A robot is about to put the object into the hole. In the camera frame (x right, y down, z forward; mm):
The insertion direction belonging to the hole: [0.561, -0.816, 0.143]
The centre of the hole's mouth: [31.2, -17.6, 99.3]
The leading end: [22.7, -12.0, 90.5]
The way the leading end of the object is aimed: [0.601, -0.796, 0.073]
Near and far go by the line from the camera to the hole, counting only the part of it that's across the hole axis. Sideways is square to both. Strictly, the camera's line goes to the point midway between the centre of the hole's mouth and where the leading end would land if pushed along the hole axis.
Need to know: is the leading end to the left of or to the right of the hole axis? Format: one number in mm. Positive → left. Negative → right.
3
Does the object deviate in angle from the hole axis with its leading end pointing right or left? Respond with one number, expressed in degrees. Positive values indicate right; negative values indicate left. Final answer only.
3
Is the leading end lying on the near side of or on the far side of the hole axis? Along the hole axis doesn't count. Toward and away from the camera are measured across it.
Near side
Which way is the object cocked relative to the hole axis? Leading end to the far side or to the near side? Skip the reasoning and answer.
Near side
